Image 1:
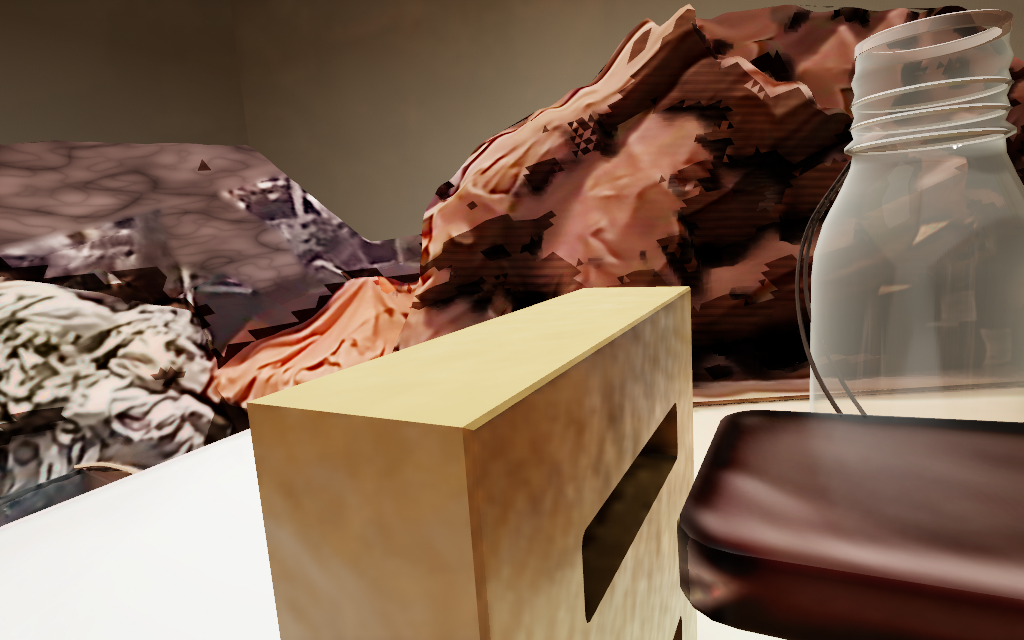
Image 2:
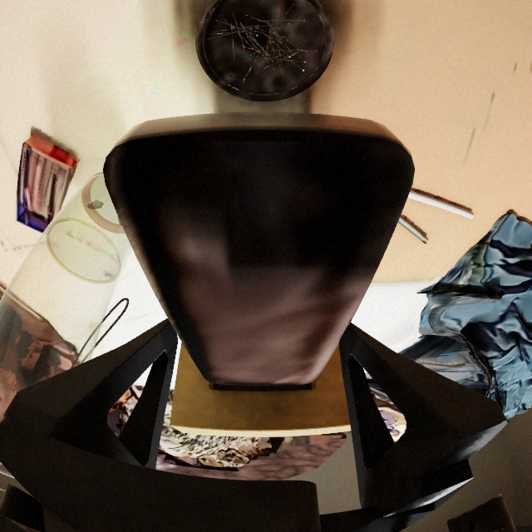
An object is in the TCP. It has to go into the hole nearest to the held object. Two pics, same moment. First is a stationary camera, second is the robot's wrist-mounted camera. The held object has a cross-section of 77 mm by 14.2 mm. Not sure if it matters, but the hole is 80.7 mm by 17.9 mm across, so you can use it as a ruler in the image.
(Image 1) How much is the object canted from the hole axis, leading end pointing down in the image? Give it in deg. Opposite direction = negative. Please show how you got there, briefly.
Leading end at (702, 485)
30 mm back along its center line: (857, 502)
If it were straight, that would be at (857, 507)
The difference has a component of 4.6 px up in the image
At about 5.14 px/mm, that's 4.6 / 5.14 = 0.9 mm
Its tail end leans asin(0.9 / 30) = 2° that way, so its leading end points down in the image
=> 2
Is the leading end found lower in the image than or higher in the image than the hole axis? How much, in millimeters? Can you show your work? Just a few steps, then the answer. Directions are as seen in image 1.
Leading end at (702, 485), hole at (642, 486)
Gap along the axis ≈ 13.6 mm
Pushed straight in, it lands at (643, 477)
Its miss has a component of 8.9 px up in the image
Scale that way ≈ 4.35 px/mm
Offset = 8.9 / 4.35 = 2.0 mm
=> higher, 2.0 mm
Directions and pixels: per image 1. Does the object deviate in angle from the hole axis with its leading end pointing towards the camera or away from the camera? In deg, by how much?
away, 1°
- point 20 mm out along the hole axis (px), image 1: (732, 499)
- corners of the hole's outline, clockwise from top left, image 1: (676, 400), (677, 457), (586, 629), (581, 535)
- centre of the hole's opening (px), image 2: (262, 380)
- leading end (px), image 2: (261, 376)
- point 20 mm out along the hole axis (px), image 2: (262, 371)
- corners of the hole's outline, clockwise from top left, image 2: (210, 368), (314, 367), (316, 389), (208, 389)
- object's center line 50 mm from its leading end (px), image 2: (260, 349)
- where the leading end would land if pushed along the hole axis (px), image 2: (261, 382)
